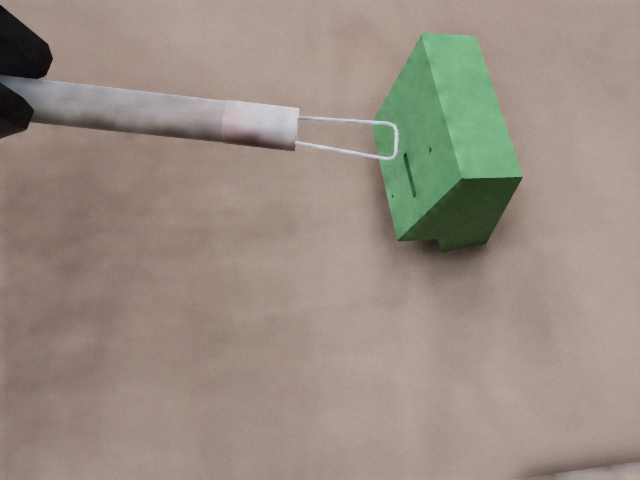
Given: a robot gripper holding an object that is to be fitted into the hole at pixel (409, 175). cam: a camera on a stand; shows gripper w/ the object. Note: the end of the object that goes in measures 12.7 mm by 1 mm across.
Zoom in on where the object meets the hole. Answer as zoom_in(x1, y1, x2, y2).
zoom_in(220, 0, 470, 250)
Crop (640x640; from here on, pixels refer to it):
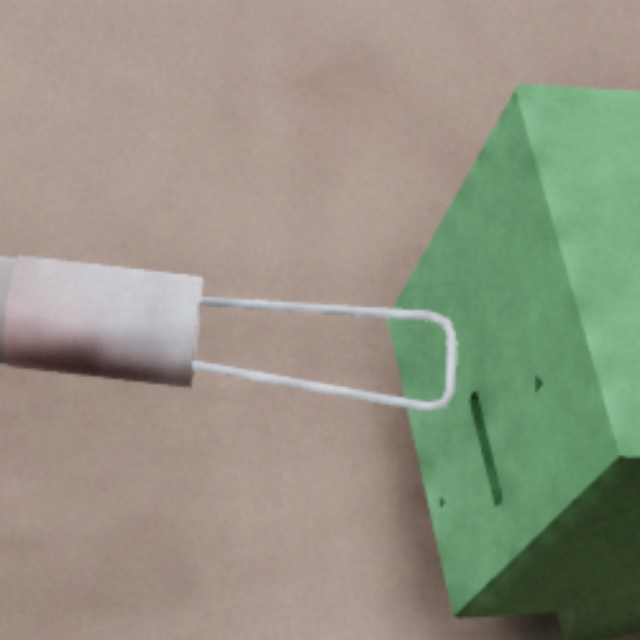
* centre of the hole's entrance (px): (485, 448)
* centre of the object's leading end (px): (456, 363)
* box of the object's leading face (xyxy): [453, 318, 458, 410]
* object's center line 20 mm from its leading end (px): (274, 343)
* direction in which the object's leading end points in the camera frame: [0.99, 0.10, 0.03]
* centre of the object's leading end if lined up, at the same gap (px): (468, 448)
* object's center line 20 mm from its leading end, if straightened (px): (281, 364)
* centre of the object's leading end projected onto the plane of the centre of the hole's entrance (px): (473, 363)

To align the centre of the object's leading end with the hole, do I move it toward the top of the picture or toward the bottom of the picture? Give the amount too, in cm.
0.91 cm down

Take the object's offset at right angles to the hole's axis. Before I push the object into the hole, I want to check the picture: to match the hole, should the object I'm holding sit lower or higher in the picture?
lower

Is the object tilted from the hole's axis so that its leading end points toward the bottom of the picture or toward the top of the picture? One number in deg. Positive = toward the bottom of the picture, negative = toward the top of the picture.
7

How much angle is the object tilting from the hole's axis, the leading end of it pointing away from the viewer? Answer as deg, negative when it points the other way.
-15

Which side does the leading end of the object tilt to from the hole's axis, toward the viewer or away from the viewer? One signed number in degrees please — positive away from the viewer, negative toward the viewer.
-15

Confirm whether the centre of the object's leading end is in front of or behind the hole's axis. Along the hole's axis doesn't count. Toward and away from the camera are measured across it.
behind

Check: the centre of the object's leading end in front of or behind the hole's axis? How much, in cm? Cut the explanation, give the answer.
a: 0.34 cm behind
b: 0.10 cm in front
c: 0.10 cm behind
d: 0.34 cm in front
a

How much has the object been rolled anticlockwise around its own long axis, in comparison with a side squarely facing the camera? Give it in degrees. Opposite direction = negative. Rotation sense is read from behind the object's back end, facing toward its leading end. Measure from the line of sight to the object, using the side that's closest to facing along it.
34
